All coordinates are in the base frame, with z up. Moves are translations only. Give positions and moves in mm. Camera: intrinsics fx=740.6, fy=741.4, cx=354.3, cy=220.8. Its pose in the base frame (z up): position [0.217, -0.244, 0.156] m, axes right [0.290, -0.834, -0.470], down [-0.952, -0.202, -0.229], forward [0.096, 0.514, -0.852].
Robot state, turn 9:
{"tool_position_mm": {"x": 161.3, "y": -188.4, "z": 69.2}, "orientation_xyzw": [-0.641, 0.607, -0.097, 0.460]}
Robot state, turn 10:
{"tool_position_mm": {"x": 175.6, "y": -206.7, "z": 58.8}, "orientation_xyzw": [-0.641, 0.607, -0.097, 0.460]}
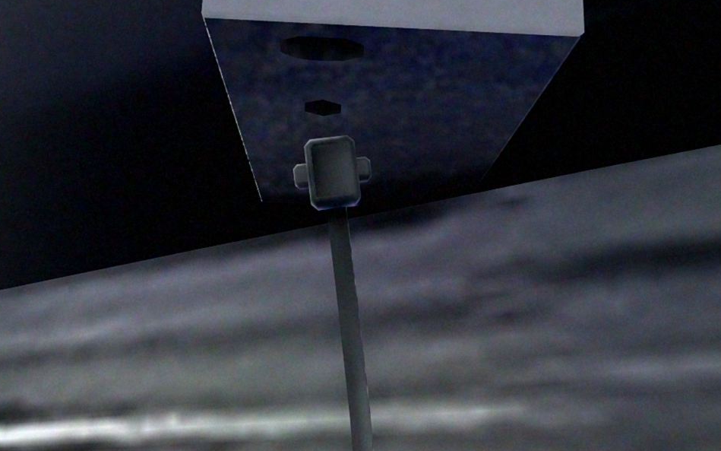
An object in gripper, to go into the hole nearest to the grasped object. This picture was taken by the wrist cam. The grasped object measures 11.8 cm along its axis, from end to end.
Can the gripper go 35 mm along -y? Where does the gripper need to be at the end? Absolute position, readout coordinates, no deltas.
{"x": 175.6, "y": -241.7, "z": 58.8}
